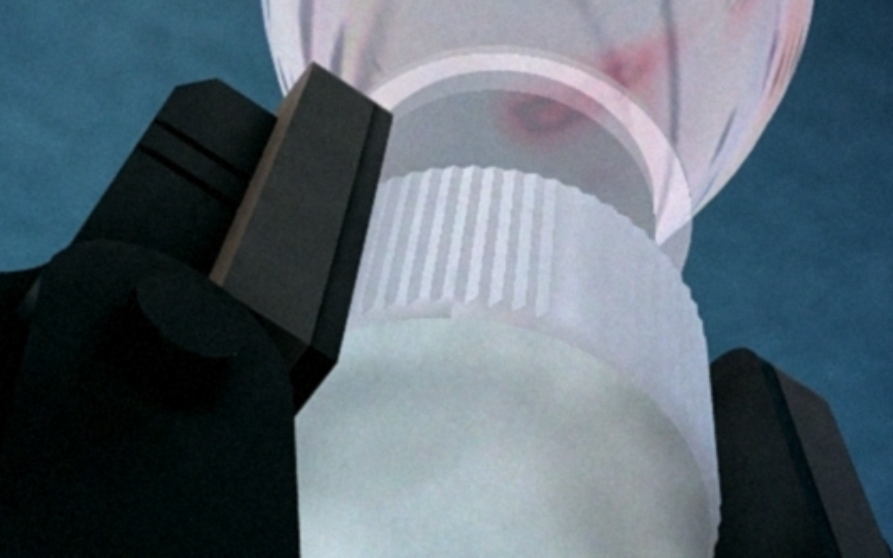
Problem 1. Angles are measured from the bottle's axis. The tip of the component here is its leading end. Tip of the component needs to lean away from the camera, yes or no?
No
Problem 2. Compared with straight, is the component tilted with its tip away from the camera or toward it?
It's tilted with its tip away from the camera.
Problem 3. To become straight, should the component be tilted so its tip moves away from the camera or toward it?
It should be tilted so its tip moves toward the camera.
